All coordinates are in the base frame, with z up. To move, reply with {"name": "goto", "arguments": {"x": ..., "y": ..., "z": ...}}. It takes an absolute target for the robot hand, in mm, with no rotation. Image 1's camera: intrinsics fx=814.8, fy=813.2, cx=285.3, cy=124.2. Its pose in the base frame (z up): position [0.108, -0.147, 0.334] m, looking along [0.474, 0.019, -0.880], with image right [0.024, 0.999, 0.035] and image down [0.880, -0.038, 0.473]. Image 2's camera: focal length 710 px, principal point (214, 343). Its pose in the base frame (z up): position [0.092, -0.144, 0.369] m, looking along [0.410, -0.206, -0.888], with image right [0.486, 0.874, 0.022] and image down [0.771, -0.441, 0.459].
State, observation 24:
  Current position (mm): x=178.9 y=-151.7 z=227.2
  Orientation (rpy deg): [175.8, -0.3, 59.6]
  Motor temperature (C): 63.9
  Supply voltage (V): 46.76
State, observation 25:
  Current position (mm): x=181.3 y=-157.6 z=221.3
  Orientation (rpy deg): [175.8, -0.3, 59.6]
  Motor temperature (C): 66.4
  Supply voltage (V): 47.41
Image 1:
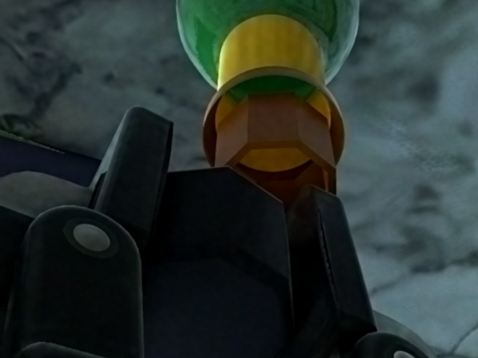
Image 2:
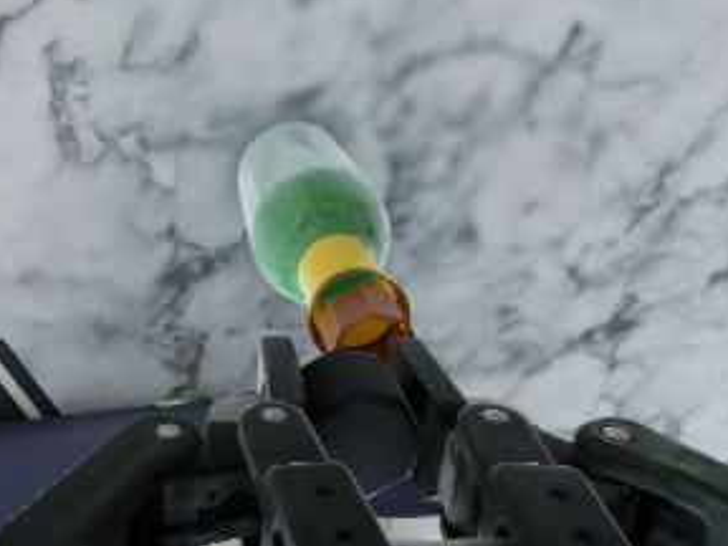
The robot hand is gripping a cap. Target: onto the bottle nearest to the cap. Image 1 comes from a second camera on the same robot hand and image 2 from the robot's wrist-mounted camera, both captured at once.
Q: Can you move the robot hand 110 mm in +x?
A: {"name": "goto", "arguments": {"x": 291.3, "y": -157.6, "z": 221.3}}

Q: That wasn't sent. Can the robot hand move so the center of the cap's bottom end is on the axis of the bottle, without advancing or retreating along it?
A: {"name": "goto", "arguments": {"x": 182.3, "y": -146.4, "z": 221.3}}
